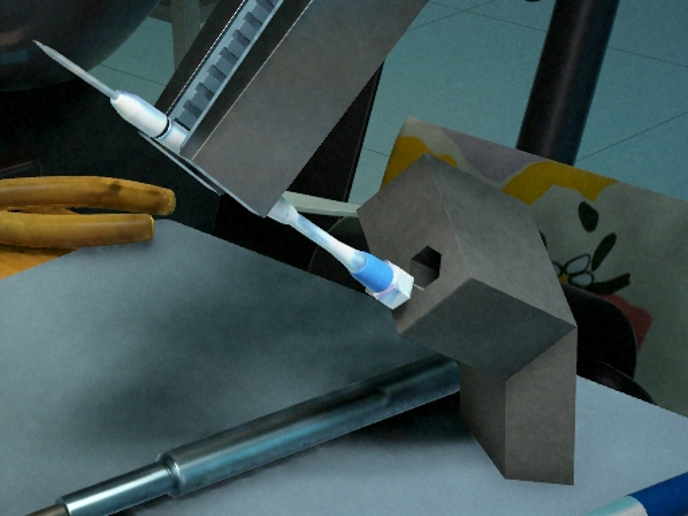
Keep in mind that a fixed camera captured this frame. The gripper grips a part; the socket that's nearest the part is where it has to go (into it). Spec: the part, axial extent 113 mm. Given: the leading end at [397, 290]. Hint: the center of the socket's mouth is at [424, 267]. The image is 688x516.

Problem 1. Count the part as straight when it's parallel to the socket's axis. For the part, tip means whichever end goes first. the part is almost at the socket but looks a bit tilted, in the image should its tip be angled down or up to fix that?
its tip should be angled up.

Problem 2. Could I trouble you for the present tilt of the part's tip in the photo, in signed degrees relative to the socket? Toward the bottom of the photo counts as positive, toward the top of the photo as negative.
+8°

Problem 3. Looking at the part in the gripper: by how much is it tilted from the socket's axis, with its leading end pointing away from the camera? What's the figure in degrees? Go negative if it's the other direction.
0

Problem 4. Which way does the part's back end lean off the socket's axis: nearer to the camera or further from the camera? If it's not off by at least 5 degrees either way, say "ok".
ok

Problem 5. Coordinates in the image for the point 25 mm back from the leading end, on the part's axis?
[327, 241]

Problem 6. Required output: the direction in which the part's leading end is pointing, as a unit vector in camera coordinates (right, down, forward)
[0.61, 0.42, 0.67]

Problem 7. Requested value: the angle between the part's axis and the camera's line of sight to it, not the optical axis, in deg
46

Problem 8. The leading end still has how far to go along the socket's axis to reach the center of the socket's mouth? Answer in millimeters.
4.3 mm

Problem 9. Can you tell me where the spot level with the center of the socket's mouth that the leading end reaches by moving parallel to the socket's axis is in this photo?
[410, 295]

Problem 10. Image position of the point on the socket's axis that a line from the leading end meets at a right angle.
[411, 262]

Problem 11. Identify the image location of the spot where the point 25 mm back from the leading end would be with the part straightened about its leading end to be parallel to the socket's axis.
[319, 255]
